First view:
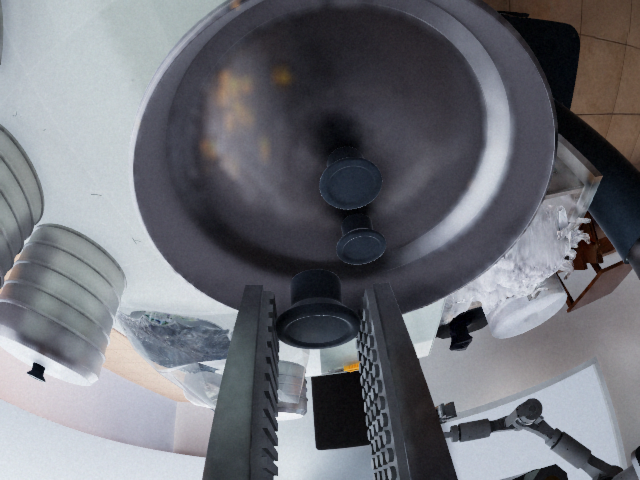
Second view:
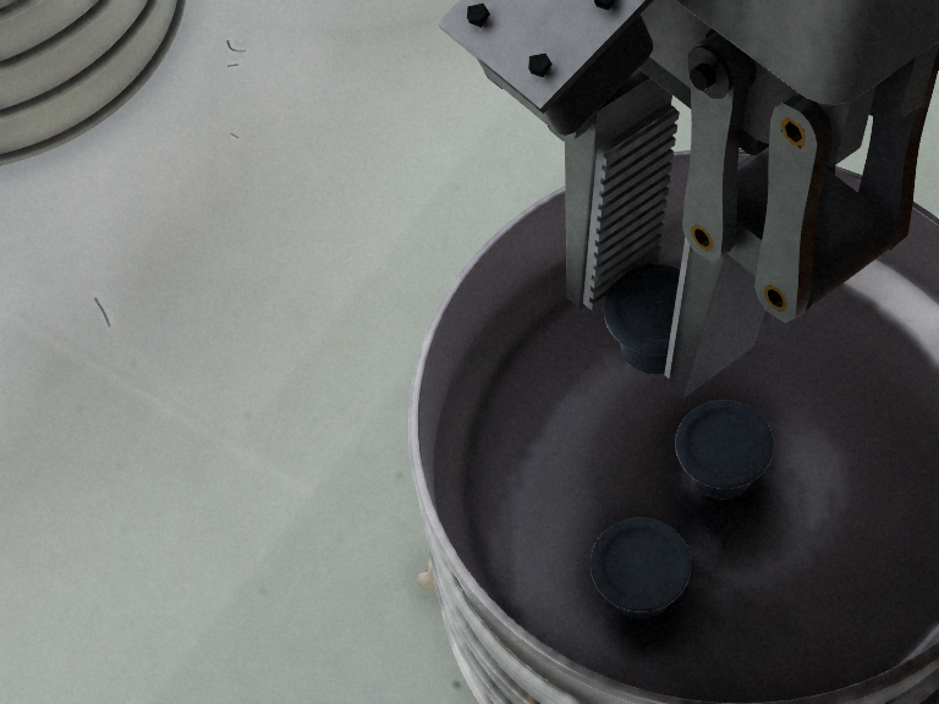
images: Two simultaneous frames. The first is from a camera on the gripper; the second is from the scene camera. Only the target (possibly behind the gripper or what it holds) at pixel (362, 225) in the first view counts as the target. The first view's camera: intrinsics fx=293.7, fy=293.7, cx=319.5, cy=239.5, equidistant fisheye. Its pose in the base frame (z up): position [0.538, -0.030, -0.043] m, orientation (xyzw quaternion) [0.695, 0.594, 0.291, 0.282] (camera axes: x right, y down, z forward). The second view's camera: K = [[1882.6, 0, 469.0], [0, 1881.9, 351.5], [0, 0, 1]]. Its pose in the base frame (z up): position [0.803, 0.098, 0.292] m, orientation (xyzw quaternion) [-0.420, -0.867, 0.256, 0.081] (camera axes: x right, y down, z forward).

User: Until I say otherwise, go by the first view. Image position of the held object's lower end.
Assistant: x=315, y=284
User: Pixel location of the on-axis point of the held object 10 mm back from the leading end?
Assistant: x=316, y=312
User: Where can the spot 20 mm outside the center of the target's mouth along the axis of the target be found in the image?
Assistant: x=373, y=272
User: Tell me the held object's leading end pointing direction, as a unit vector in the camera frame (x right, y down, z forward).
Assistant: [-0.05, -0.71, 0.71]
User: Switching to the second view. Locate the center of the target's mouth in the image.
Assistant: x=726, y=407
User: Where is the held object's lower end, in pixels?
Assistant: x=655, y=346
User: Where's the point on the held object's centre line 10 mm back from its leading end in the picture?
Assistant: x=656, y=323
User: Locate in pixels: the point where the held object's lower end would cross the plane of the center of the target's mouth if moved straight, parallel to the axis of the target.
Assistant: x=654, y=384
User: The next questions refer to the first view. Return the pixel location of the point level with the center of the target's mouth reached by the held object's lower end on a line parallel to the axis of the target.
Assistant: x=312, y=242
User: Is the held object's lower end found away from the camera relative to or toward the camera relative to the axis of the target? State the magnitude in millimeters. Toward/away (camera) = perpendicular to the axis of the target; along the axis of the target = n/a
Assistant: 5.0 mm away
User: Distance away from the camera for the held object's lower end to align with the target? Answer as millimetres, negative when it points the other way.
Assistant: -5.0
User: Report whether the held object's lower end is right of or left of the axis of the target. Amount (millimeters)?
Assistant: 18.0 mm left
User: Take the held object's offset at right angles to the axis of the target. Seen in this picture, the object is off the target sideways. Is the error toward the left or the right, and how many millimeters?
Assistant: Toward the left, 18.0 mm
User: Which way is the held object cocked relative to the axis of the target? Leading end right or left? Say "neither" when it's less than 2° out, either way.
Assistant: neither
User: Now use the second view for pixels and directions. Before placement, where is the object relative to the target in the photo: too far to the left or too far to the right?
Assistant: It's too far to the left.
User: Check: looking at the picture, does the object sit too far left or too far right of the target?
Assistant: Too far left
